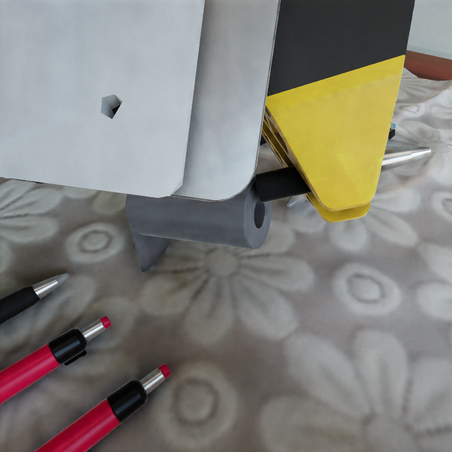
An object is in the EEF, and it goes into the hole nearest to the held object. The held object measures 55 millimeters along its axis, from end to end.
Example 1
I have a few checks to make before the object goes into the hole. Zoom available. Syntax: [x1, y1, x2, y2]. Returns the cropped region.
[210, 120, 340, 250]
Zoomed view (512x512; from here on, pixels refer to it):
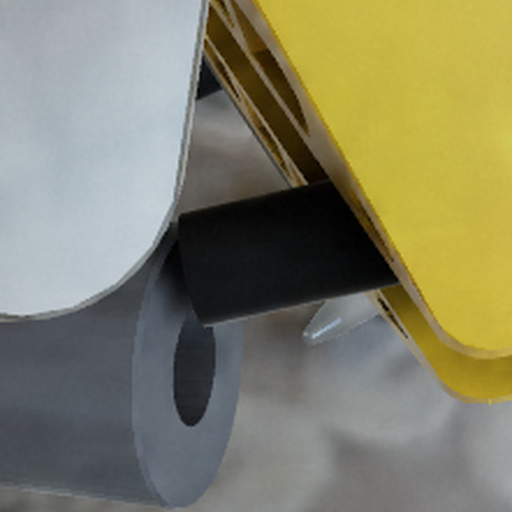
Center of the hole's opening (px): (195, 367)
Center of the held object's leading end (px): (193, 270)
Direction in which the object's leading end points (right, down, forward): [-0.94, 0.19, 0.29]
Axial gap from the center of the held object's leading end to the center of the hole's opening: 2 mm
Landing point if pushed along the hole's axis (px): (171, 269)
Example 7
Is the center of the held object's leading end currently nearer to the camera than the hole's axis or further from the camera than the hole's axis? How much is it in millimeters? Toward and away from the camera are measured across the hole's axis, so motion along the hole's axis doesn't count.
Nearer, 8 mm
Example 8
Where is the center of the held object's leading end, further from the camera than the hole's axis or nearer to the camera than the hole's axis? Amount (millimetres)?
Nearer, 8 mm
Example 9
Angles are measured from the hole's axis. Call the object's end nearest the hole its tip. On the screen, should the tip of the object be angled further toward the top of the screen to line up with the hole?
Yes
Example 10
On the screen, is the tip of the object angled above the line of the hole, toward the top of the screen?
No
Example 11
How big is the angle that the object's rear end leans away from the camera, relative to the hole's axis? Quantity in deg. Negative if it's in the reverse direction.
10.5
